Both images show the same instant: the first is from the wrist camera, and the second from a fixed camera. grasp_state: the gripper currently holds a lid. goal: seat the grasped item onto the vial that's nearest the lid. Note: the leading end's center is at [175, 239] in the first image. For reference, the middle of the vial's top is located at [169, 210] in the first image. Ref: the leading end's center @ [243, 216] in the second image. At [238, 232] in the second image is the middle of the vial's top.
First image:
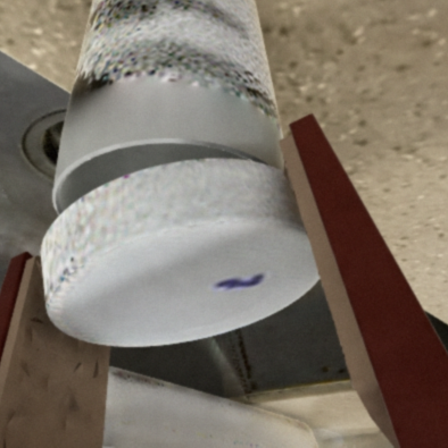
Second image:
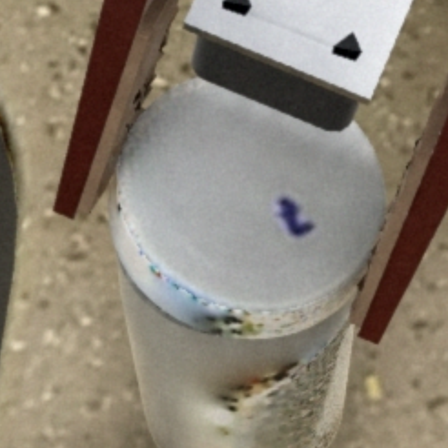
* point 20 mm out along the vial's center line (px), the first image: [167, 329]
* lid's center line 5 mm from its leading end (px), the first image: [182, 267]
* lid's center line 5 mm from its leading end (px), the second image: [247, 202]
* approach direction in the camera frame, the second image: [-0.03, 0.56, 0.83]
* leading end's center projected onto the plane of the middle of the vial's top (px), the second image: [243, 236]
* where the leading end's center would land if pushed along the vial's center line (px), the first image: [175, 209]
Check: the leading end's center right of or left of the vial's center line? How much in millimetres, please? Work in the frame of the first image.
right, 1.1 mm
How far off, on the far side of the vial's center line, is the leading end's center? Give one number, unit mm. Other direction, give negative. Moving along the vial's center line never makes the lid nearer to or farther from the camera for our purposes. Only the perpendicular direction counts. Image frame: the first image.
-0.2
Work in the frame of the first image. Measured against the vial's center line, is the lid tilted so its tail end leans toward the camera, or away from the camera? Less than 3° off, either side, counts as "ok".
ok
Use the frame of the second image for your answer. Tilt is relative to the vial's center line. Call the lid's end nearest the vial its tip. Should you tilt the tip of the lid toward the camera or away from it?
toward
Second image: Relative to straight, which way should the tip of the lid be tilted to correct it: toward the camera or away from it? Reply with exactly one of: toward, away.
toward
